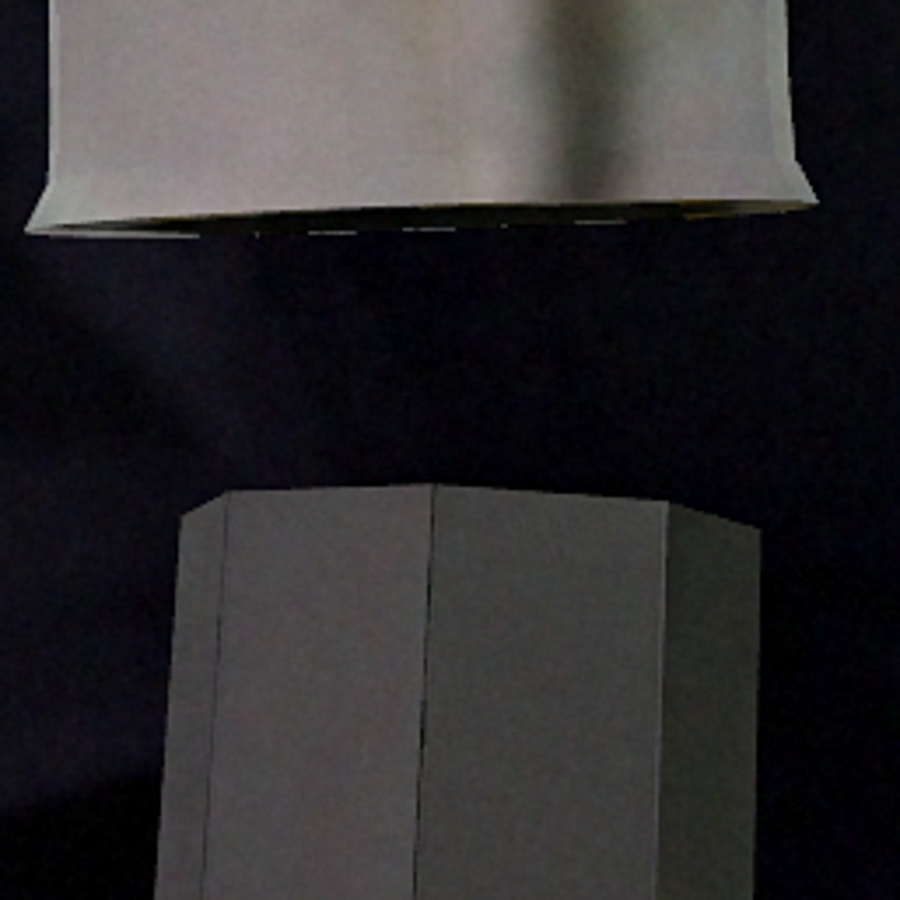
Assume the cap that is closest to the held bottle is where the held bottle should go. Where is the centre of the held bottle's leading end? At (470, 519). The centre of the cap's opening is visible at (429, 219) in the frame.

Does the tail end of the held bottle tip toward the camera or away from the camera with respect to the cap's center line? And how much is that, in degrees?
toward, 11°
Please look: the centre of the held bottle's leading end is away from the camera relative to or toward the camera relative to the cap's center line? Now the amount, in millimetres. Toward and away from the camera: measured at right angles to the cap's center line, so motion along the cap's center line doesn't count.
Unclear from this view: probably between 4.0 mm toward and 10.0 mm away. I'd look again from closer, or from another side.
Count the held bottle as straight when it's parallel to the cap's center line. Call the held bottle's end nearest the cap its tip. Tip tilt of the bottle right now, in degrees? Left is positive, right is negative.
-4°
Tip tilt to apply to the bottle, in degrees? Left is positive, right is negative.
+4°
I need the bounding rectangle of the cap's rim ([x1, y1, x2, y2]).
[110, 203, 735, 233]
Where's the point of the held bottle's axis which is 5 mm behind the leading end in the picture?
(464, 688)
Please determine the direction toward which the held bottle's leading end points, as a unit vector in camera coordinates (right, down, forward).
[0.02, -0.96, 0.27]
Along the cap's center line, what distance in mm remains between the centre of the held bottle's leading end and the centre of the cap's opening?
9.0 mm
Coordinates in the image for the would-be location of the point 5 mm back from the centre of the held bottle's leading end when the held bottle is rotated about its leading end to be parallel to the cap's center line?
(475, 688)
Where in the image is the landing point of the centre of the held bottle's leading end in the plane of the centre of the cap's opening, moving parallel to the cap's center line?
(461, 219)
